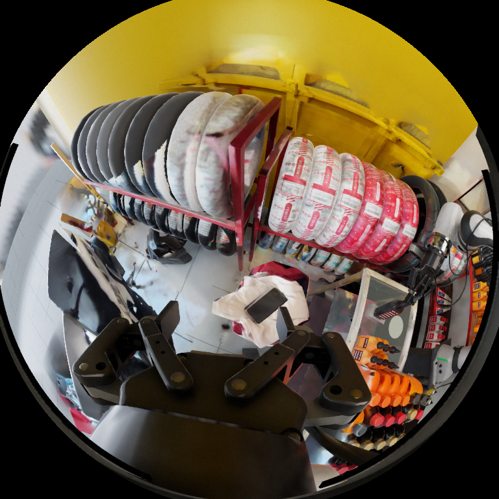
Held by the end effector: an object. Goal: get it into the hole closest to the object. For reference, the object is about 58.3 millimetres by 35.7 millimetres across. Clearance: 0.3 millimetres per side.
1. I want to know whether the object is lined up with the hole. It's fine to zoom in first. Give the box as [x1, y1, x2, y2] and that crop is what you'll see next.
[350, 260, 450, 360]
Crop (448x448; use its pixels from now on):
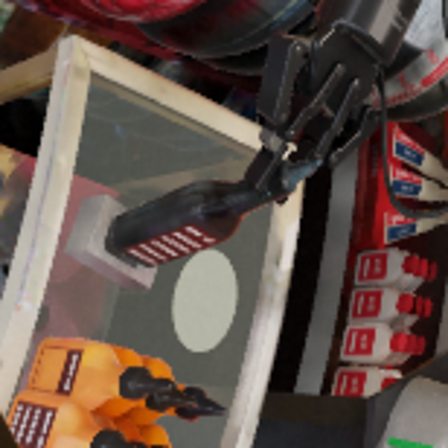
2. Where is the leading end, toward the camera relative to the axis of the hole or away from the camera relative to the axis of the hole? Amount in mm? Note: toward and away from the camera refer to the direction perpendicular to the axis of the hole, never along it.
Hard to tell from this view: probably between 13.0 mm toward and 2.0 mm away. I'd look again from closer, or from another side.
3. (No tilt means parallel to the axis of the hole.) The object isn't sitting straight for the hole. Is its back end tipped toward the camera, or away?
Away
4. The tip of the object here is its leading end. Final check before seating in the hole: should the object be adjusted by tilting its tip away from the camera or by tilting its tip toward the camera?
It should be adjusted by tilting its tip 6° away from the camera.
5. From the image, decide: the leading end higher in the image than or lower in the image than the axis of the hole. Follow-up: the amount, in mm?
Can't tell exactly from this view: somewhere between 2.0 mm higher and 9.0 mm lower. A closer look or another angle would help.
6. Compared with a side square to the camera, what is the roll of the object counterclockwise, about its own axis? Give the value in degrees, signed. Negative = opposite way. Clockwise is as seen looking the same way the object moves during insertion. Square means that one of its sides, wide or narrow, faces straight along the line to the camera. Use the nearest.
-35
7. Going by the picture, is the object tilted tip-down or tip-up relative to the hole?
tip-down
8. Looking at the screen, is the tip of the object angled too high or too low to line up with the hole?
Too low
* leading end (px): (132, 242)
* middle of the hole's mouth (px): (129, 242)
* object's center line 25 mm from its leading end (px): (153, 234)
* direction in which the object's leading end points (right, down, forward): [-0.14, 0.51, 0.85]
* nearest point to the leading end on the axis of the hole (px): (132, 242)
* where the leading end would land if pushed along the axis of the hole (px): (130, 242)
